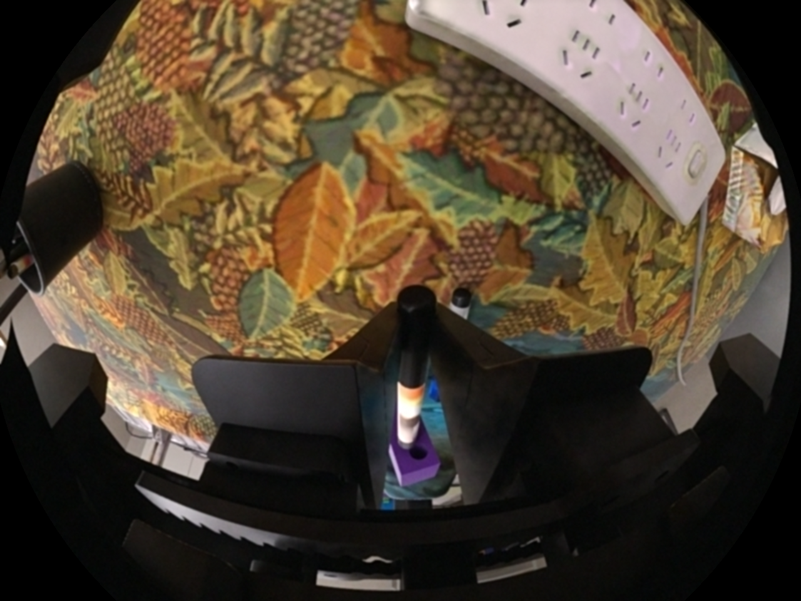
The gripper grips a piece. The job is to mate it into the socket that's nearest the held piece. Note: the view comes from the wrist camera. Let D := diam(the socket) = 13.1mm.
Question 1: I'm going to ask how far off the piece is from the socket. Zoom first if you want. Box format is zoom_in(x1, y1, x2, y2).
zoom_in(370, 390, 470, 490)
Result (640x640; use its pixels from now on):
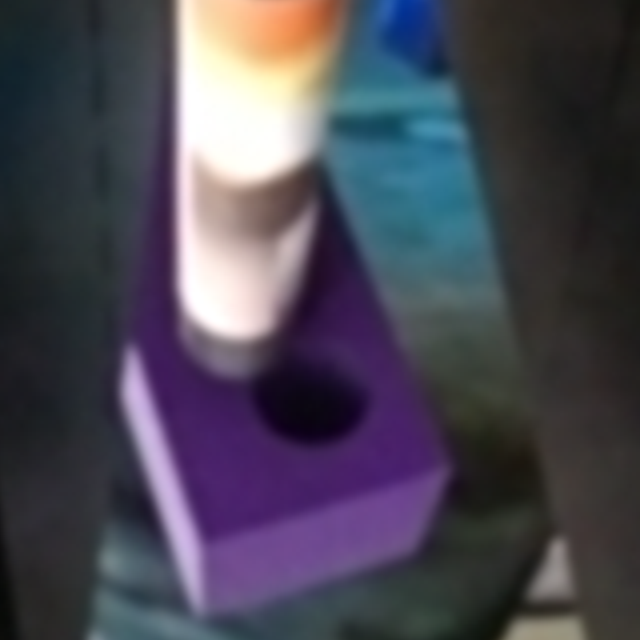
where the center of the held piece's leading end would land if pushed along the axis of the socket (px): [236, 338]
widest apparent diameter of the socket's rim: 122 px
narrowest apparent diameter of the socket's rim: 109 px
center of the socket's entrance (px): [312, 389]
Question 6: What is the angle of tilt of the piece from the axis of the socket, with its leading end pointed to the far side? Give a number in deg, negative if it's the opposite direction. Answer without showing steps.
1
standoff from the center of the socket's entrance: 1.9 mm
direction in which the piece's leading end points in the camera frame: [-0.01, 0.75, 0.66]
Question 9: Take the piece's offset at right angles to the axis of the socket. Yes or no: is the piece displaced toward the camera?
No
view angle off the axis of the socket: 20 degrees
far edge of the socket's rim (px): [317, 335]
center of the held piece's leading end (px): [237, 332]
